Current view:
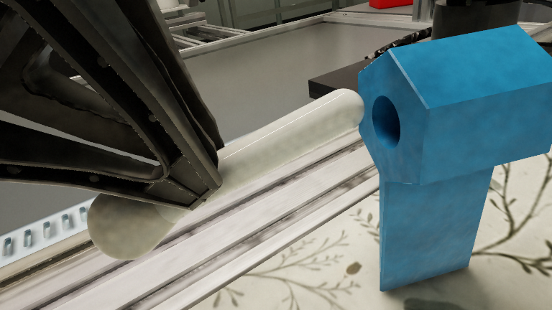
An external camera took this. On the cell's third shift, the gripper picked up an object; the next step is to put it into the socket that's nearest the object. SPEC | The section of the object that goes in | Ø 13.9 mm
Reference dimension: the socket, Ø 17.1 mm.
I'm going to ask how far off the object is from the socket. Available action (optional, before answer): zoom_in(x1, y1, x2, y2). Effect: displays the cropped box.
zoom_in(170, 0, 430, 260)
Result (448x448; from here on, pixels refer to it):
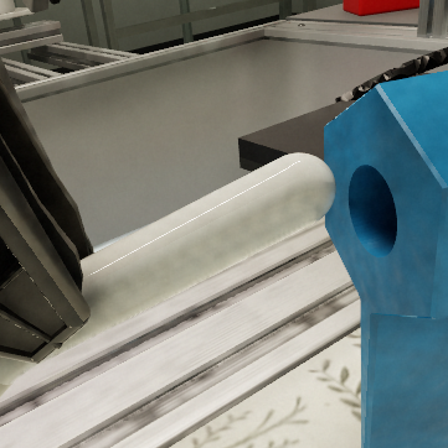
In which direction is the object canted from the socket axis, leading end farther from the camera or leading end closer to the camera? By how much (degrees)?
17 degrees closer
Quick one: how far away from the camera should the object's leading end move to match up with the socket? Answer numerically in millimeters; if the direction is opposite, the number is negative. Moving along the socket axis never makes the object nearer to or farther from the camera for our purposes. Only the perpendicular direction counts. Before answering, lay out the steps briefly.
Leading end at (332, 172), socket at (371, 211)
Gap along the axis ≈ 6.4 mm
Pushed straight in, it lands at (365, 165)
Its miss has a component of 2.9 px closer to the camera
Scale that way ≈ 2.68 px/mm
Offset = 2.9 / 2.68 = 1.1 mm
Answer: 1.1
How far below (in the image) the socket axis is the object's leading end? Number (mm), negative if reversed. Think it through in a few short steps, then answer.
Leading end at (332, 172), socket at (371, 211)
Gap along the axis ≈ 6.4 mm
Pushed straight in, it lands at (365, 165)
Its miss has a component of 46.3 px up in the image
Scale that way ≈ 5.54 px/mm
Offset = 46.3 / 5.54 = 8.4 mm
Answer: -8.4
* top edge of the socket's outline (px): (362, 165)
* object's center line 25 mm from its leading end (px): (207, 236)
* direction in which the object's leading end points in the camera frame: [0.88, -0.45, -0.17]
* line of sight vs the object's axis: 82 degrees
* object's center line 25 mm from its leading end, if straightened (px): (196, 201)
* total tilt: 23 degrees
